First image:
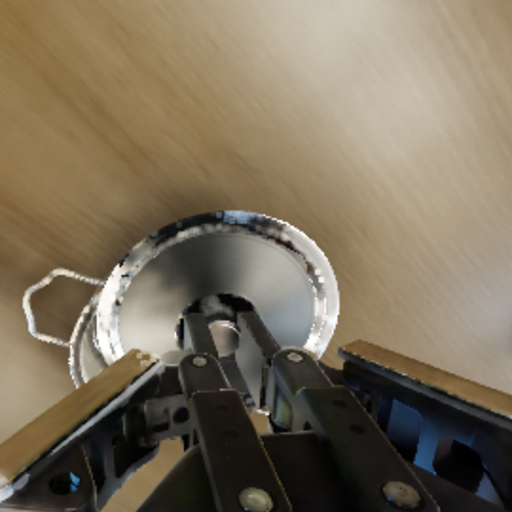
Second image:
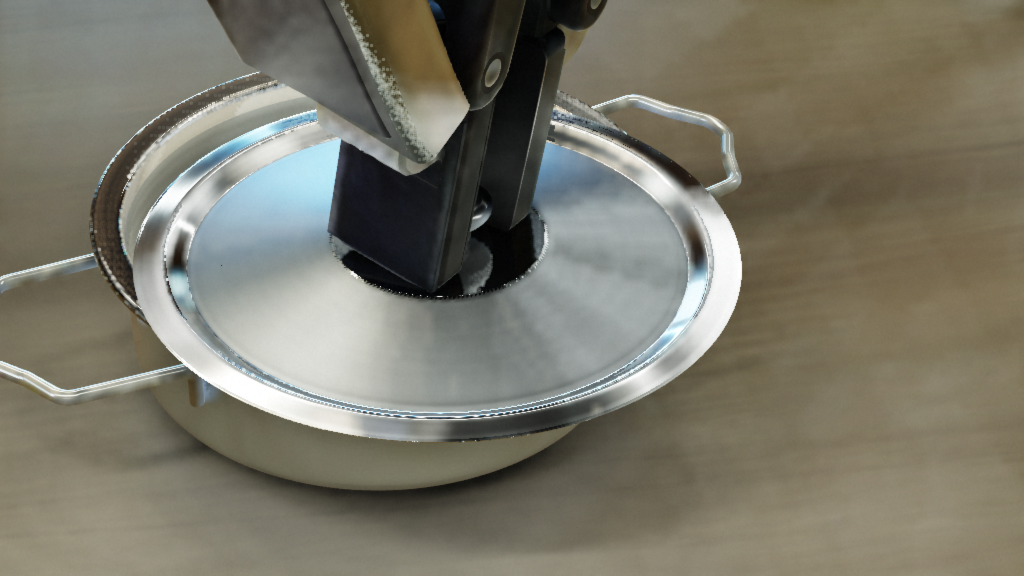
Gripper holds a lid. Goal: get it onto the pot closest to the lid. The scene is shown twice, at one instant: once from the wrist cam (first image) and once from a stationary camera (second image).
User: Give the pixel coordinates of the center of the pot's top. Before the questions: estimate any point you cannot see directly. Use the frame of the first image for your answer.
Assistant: [181, 361]
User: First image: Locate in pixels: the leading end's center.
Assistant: [216, 324]
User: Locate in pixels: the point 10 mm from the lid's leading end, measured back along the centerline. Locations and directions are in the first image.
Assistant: [220, 338]
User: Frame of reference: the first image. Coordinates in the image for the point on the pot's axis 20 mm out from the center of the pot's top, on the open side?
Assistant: [187, 391]
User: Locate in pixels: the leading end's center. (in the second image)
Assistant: [438, 257]
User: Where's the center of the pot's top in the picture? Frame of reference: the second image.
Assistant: [381, 198]
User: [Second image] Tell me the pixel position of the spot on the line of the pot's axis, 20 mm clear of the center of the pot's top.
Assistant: [379, 99]
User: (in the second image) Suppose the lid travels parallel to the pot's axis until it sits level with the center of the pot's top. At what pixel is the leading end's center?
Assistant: [438, 278]
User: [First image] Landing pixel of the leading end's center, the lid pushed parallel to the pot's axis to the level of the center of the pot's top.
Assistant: [214, 319]
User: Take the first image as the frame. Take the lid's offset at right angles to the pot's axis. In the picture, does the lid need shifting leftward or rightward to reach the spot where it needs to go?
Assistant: It needs shifting leftward.
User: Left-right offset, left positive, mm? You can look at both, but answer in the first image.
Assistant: -18.3 mm
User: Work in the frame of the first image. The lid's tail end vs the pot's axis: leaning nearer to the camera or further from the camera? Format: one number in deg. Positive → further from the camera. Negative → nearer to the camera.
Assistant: 0
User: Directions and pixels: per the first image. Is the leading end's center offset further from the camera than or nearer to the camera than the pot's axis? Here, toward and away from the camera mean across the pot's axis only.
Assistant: nearer
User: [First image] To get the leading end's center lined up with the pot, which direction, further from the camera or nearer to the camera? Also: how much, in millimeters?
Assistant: further, 17.5 mm
